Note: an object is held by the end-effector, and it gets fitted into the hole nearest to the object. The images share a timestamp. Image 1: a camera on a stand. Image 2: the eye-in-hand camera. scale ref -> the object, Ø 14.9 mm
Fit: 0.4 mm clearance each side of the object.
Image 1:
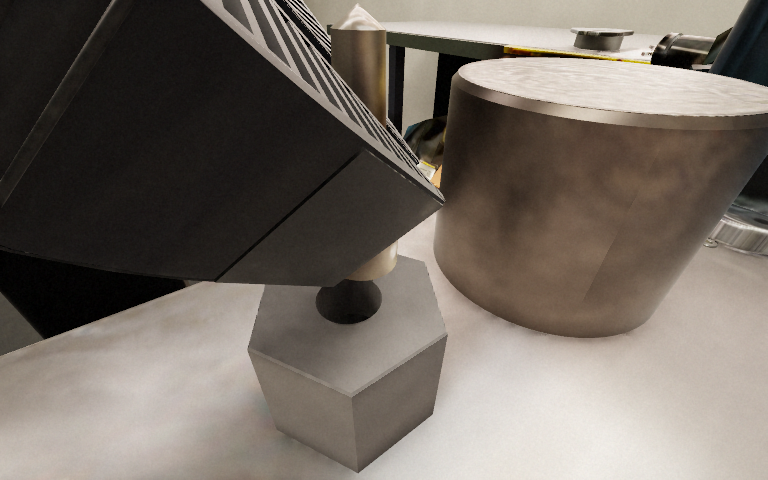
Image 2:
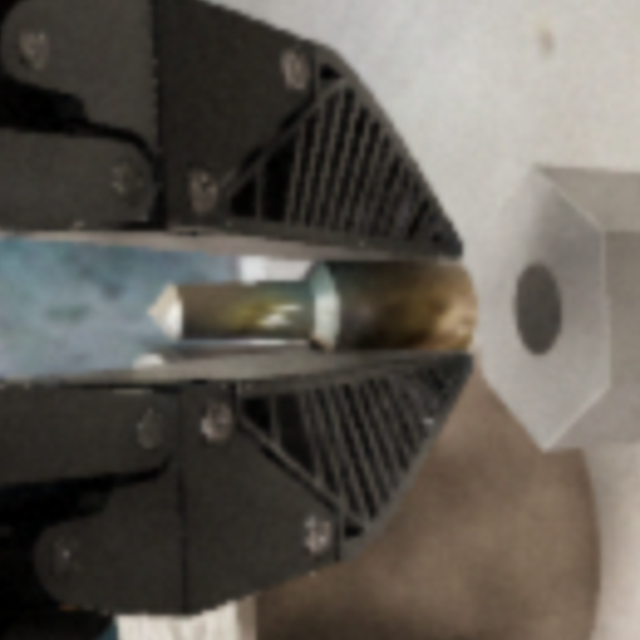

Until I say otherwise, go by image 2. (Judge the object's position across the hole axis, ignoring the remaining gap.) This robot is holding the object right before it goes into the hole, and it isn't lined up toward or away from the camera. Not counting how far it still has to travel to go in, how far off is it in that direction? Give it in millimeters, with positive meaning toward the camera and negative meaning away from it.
-3 mm
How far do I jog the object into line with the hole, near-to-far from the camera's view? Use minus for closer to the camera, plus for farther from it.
-3 mm
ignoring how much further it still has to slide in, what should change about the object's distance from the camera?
make it closer
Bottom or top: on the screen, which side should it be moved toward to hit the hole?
bottom
